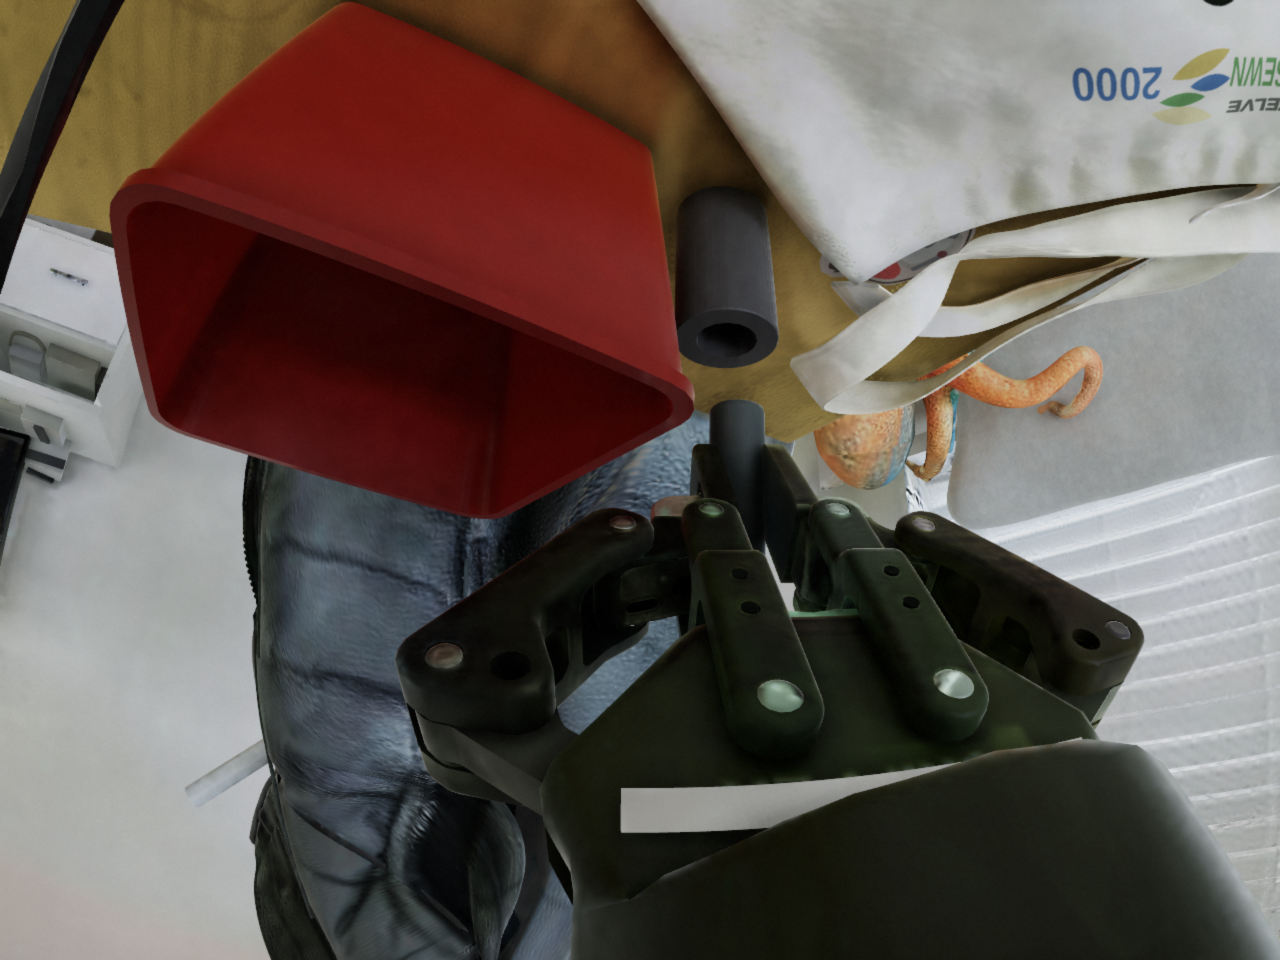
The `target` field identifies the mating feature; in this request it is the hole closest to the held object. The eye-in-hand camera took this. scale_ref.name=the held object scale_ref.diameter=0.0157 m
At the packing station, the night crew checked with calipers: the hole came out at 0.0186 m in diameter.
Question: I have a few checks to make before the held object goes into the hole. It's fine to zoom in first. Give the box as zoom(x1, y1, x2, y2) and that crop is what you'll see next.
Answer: zoom(610, 310, 850, 550)
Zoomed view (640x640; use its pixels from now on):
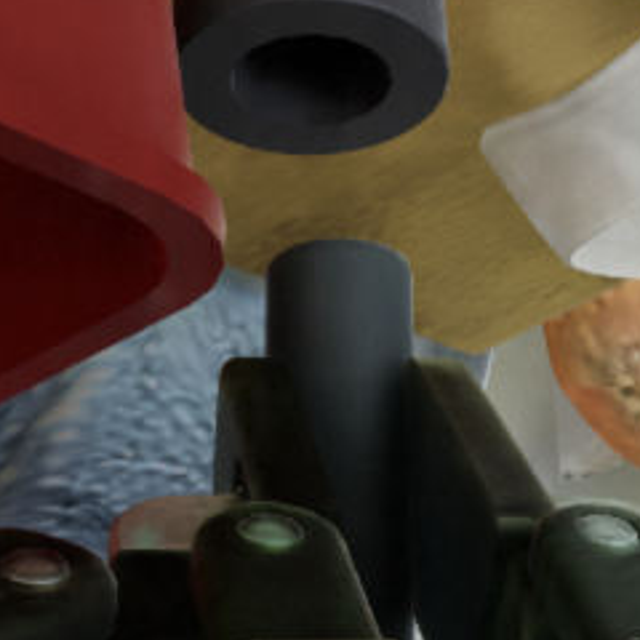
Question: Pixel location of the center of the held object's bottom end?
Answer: [338, 259]
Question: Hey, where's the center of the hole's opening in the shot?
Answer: [310, 82]
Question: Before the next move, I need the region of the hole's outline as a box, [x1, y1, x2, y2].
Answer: [228, 34, 392, 126]
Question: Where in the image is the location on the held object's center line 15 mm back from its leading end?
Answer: [339, 391]
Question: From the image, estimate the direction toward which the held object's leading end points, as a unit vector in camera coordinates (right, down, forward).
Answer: [0.04, -0.97, 0.24]
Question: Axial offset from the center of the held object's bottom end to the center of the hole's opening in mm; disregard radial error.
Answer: 23.5 mm
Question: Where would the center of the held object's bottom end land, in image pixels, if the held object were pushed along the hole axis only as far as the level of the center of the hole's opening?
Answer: [333, 81]
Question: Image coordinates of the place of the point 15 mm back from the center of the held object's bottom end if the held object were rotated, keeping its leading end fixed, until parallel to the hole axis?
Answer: [341, 385]
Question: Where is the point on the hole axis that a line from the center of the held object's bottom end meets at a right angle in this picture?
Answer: [314, 259]
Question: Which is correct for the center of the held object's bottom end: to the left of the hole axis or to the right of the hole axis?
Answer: right
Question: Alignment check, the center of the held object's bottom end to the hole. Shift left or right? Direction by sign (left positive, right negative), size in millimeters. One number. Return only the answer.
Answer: +2.6
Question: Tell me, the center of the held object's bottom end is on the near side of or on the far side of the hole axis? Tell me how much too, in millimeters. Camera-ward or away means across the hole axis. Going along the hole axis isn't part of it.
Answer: 0.0 mm
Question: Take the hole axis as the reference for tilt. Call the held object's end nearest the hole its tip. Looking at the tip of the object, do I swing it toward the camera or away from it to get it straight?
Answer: Away
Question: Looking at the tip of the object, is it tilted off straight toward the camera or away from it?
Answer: Toward
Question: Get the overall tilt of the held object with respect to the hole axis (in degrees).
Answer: 7.6
